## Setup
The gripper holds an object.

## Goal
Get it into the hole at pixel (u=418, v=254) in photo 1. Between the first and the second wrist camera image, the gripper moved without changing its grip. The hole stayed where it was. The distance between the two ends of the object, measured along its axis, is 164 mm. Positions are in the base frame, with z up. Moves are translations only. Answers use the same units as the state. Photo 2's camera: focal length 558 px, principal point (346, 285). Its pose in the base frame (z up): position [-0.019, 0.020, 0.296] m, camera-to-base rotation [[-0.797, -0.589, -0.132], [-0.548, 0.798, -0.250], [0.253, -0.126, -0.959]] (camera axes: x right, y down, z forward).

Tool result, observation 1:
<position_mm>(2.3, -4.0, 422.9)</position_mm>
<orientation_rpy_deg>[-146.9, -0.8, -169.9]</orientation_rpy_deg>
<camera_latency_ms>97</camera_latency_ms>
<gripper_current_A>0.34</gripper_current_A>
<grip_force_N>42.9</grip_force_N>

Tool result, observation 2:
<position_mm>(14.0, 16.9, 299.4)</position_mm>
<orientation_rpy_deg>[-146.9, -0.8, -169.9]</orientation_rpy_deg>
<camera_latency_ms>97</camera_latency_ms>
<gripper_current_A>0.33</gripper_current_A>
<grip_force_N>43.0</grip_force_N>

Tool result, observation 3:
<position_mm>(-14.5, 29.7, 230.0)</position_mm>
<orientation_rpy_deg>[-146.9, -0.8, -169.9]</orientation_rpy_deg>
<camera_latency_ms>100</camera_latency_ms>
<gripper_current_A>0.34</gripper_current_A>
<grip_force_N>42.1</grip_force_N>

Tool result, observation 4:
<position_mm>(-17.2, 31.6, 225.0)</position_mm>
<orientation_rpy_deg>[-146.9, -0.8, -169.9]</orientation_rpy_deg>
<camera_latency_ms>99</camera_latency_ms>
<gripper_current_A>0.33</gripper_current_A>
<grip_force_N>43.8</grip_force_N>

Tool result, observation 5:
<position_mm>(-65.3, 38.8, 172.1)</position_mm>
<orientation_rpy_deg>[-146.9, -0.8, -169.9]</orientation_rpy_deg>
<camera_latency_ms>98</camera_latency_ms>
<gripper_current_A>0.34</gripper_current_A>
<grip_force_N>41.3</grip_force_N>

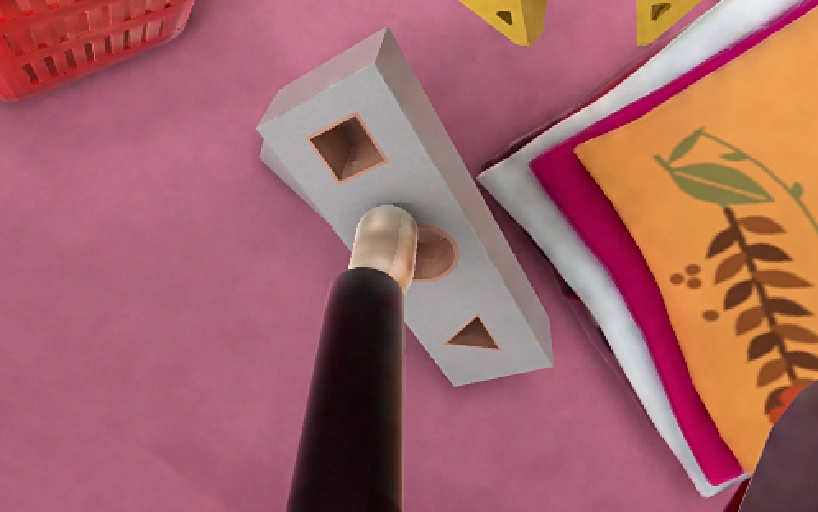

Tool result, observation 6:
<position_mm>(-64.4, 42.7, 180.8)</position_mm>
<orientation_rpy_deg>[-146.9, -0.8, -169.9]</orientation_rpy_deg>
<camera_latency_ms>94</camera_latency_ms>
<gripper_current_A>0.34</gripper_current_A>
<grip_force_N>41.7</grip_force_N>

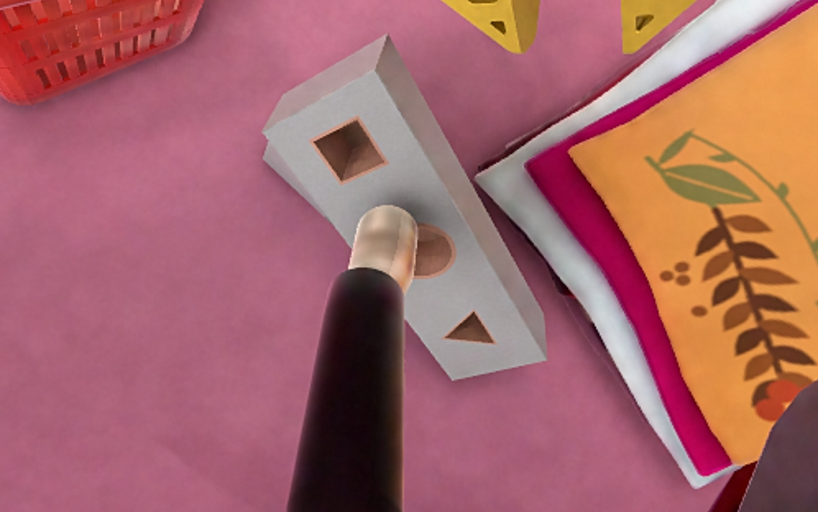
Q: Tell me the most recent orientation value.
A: [-146.9, -0.8, -169.9]
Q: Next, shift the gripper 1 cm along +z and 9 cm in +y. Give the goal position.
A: (-64.4, 132.7, 190.8)
